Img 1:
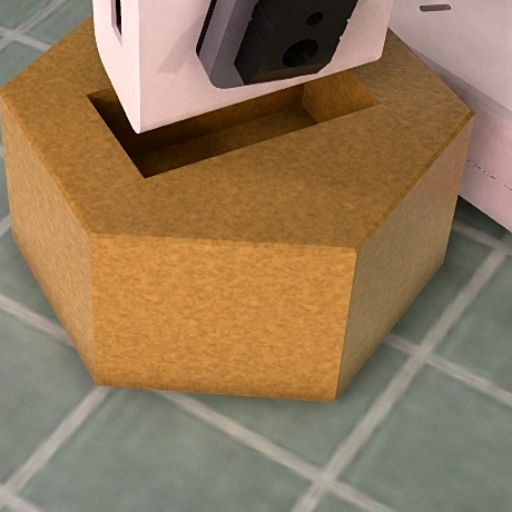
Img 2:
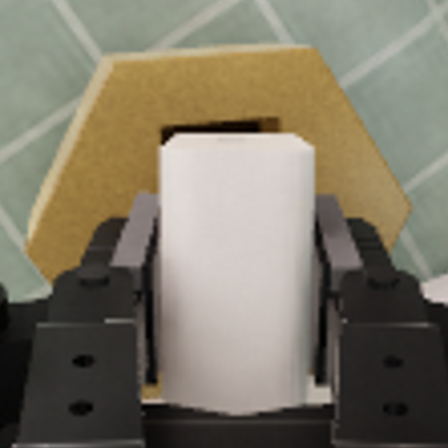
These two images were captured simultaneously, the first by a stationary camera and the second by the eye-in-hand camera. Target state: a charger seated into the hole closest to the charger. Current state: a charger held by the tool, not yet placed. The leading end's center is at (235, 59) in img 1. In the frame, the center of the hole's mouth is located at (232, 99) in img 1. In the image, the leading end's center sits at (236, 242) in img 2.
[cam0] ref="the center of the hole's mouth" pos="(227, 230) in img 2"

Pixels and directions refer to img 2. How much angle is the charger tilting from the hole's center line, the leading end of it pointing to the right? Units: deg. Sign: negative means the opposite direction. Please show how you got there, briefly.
Leading end at (236, 242)
50 mm back along its center line: (236, 301)
If it were straight, that would be at (299, 322)
The difference has a component of 61.6 px to the left
At about 5.94 px/mm, that's 61.6 / 5.94 = 10.4 mm
Its back end leans asin(10.4 / 50) = 12° that way, so its leading end points to the right
So: 12

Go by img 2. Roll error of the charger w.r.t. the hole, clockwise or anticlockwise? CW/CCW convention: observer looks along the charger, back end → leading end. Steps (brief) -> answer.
Across its leading end, its midline runs from (187, 242) to (285, 242)
Matched to the hole, that would run from (187, 245) to (285, 239)
So it's rolled about 4° clockwise
So: Clockwise

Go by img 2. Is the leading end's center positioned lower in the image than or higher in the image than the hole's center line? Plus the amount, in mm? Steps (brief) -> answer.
Leading end at (236, 242), hole at (227, 230)
Gap along the axis ≈ 9.6 mm
Pushed straight in, it lands at (227, 231)
Its miss has a component of 1.1 px toward the bottom of the picture
Scale that way ≈ 4.09 px/mm
Offset = 1.1 / 4.09 = 0.3 mm
So: Lower, 0.3 mm

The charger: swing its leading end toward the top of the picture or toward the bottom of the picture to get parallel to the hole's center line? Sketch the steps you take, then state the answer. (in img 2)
Leading end at (236, 242)
50 mm back along its center line: (236, 301)
If it were straight, that would be at (299, 322)
The difference has a component of 23.9 px toward the top of the picture
At about 5.67 px/mm, that's 23.9 / 5.67 = 4.2 mm
Its back end leans asin(4.2 / 50) = 5° that way, so its leading end points toward the bottom of the picture
So: Up
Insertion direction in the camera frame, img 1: [0.04, 0.70, 0.71]
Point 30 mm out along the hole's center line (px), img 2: (257, 268)
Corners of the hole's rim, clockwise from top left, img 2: (159, 127), (280, 116), (290, 323), (177, 339)
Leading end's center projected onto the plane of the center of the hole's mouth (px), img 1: (233, 98)
